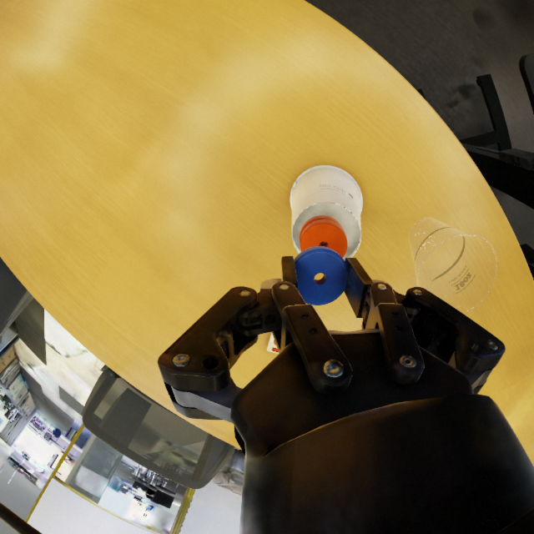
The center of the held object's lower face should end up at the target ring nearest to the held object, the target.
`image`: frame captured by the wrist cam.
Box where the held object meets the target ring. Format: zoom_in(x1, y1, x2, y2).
zoom_in(280, 200, 390, 310)
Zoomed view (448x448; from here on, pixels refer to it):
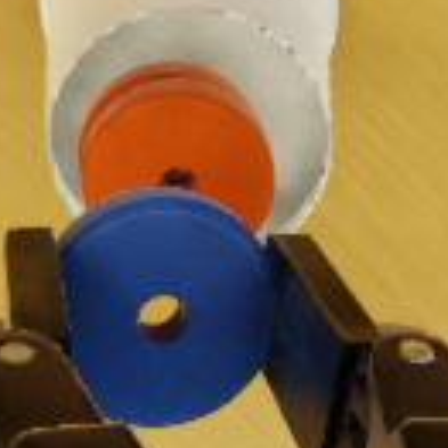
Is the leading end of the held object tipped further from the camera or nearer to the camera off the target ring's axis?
further
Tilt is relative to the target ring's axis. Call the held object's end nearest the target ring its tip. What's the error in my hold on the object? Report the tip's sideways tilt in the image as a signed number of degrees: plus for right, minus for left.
-11°
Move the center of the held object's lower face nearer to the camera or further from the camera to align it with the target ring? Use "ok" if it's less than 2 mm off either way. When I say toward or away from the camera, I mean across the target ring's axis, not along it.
ok
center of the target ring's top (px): [177, 186]
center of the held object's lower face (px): [152, 298]
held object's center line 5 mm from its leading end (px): [157, 309]
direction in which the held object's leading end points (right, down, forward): [0.01, -0.31, 0.95]
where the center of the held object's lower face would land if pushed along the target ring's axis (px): [160, 191]
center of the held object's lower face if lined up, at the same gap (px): [173, 293]
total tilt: 16°
